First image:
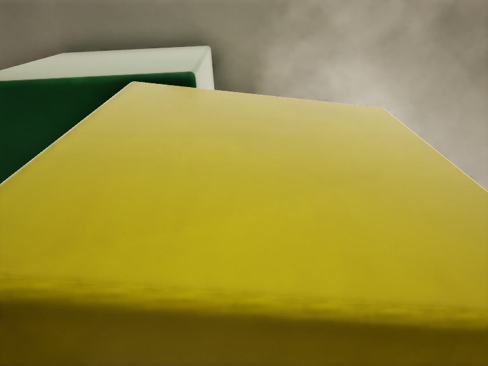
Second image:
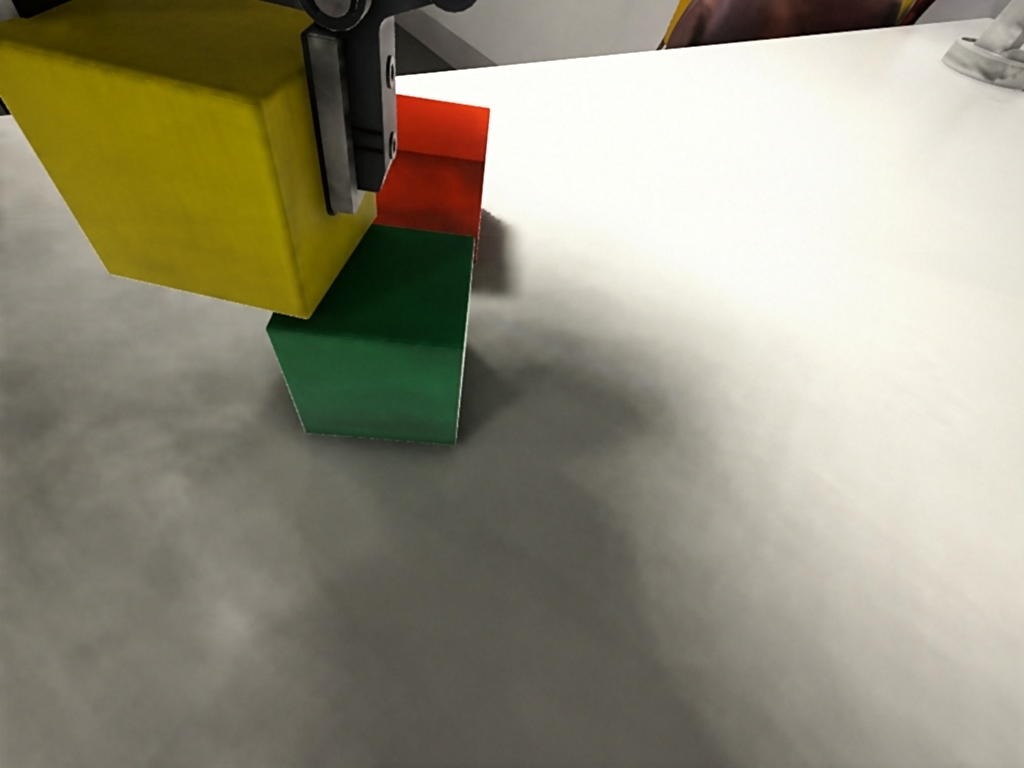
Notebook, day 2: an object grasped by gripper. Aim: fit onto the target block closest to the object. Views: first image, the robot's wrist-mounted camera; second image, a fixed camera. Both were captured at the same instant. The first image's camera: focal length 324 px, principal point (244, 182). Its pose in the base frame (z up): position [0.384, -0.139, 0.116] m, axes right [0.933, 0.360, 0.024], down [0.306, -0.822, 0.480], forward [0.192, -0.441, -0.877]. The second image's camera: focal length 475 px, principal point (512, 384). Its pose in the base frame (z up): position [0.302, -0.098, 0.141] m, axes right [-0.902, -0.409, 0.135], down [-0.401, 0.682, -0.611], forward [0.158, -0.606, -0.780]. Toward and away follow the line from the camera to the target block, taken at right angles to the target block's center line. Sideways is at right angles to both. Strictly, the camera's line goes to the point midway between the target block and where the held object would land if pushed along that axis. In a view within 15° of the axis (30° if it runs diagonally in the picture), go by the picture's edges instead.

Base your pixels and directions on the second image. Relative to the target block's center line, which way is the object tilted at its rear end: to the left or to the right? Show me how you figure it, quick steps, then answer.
Leading end at (259, 242)
30 mm back along its center line: (226, 129)
If it were straight, that would be at (222, 129)
The difference has a component of 4.1 px to the right
At about 4.95 px/mm, that's 4.1 / 4.95 = 0.8 mm
Its rear end leans asin(0.8 / 30) = 2° that way, so its leading end points to the left
Answer: Right
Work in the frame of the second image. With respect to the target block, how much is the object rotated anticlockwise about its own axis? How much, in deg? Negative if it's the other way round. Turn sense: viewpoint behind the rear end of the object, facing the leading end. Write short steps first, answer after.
Across its leading end, its midline runs from (171, 221) to (347, 262)
Matched to the target block, that would run from (163, 229) to (351, 254)
So it's rolled about 9° clockwise
Answer: -9
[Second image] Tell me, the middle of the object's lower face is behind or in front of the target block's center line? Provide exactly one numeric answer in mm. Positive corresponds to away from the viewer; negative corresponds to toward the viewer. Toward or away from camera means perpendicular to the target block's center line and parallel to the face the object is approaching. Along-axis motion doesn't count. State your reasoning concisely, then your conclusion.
The second image: leading end at (259, 242), target block at (383, 275)
The first image: leading end at (246, 200), target block at (101, 186)
Let g be the gap along the axis, d the offset away from the second image's camera, and s the offset to the right in the second image
s ≈ -30.1 mm
In the second image it looks 10.1 mm out along the axis: 0.77 g + 0.63 d + 0.09 s = 10.1
In the first image it looks 27.1 mm across the axis (right is positive): 0.9 d - 0.43 s = 27.1
Solving: g = 3.8 mm, d = 15.7 mm
Answer: 15.7
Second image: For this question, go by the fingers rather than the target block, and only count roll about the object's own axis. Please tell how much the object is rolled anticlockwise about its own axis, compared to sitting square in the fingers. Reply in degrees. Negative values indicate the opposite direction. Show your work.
Across its leading end, its midline runs from (171, 221) to (347, 262)
Square in the fingers, that would run from (164, 228) to (351, 255)
So it's rolled about 8° clockwise
Answer: -8
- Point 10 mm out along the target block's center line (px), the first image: (84, 210)
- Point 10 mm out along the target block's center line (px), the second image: (380, 246)
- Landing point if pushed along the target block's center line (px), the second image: (263, 253)
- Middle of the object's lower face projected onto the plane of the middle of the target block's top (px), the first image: (245, 192)
